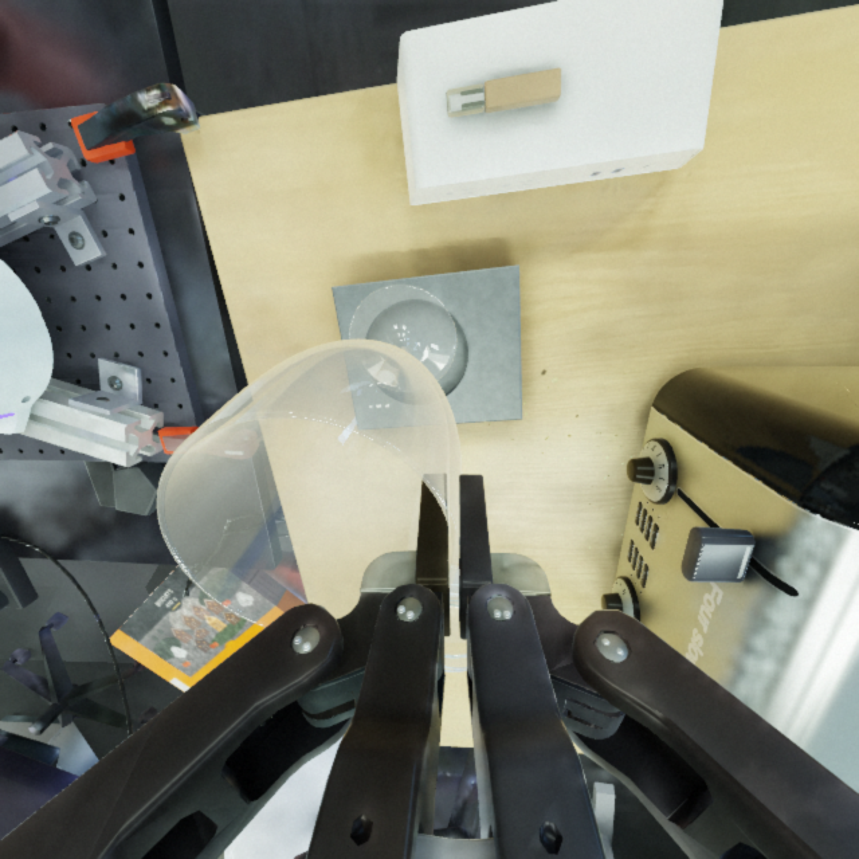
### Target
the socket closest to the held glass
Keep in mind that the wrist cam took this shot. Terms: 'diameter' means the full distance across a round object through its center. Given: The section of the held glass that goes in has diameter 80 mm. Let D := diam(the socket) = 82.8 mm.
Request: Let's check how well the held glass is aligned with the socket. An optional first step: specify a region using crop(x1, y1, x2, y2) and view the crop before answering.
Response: crop(30, 170, 540, 680)
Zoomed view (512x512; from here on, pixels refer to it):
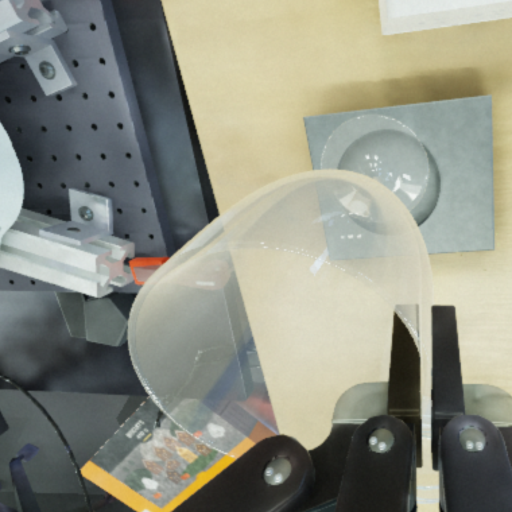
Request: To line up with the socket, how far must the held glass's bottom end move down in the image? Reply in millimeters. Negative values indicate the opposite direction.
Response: 12
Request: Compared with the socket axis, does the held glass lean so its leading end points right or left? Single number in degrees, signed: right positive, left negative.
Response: -2
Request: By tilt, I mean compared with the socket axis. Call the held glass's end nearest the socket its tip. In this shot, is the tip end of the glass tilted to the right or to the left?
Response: It's tilted to the left.
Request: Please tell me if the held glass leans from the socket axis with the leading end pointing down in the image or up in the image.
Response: Up
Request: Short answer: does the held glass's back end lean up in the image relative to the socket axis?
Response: No
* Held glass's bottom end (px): [374, 171]
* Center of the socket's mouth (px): [387, 185]
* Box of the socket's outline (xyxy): [335, 129, 440, 235]
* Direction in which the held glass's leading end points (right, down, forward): [0.06, -0.47, 0.88]
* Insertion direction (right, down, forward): [0.10, -0.36, 0.93]
